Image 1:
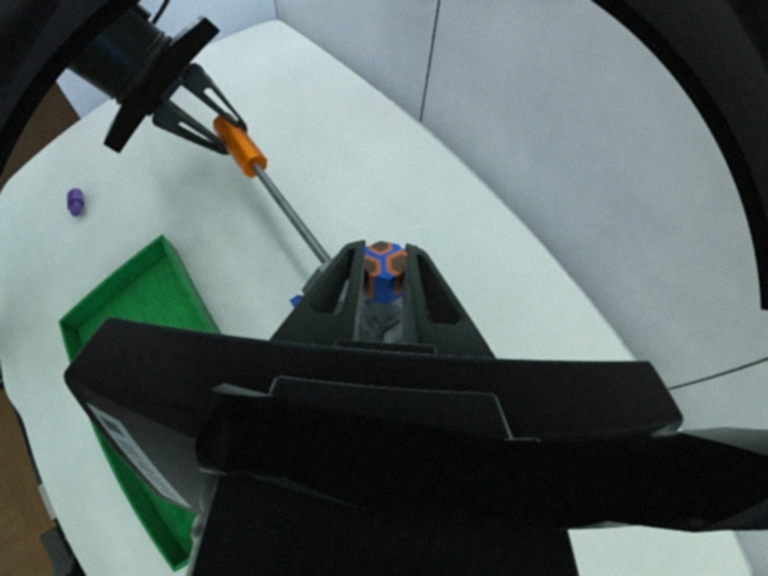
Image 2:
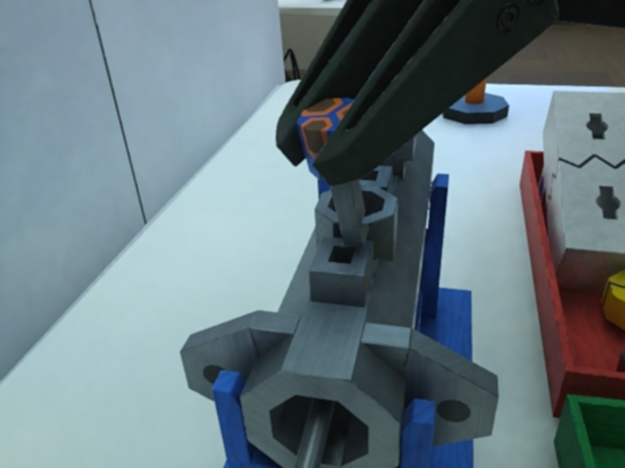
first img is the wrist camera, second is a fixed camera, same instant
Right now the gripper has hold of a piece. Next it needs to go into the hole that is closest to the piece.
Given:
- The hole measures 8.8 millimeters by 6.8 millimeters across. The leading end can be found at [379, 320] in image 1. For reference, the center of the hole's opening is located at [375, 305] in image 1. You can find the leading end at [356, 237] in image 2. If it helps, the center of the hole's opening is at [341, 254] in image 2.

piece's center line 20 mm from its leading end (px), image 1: [381, 295]
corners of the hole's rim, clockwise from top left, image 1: [363, 302], [376, 293], [387, 308], [375, 317]
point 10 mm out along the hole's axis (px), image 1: [376, 297]
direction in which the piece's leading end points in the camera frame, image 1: [-0.05, 0.57, 0.82]
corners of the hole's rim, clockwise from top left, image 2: [333, 245], [355, 247], [350, 264], [327, 262]
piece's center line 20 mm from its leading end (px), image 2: [344, 184]
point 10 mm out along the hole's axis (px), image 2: [341, 225]
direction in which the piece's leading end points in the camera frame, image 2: [0.22, 0.75, 0.62]
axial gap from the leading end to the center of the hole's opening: 1.7 mm
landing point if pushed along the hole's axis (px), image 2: [356, 242]
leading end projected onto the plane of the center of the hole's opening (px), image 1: [379, 321]

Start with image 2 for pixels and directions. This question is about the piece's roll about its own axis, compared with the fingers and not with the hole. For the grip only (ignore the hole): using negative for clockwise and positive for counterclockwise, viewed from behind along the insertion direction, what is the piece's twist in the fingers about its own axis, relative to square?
35°

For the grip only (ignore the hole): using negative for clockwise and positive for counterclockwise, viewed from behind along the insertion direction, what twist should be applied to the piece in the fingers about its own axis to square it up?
-35°

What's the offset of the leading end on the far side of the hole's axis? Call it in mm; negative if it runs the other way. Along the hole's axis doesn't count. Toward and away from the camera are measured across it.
+6.3

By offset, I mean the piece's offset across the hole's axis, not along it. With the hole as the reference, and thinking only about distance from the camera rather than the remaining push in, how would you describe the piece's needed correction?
Closer to the camera

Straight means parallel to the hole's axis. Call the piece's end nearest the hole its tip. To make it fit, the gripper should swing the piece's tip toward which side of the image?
Left

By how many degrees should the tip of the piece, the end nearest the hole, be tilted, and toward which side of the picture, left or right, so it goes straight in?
9° to the left

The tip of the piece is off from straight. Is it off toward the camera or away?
away
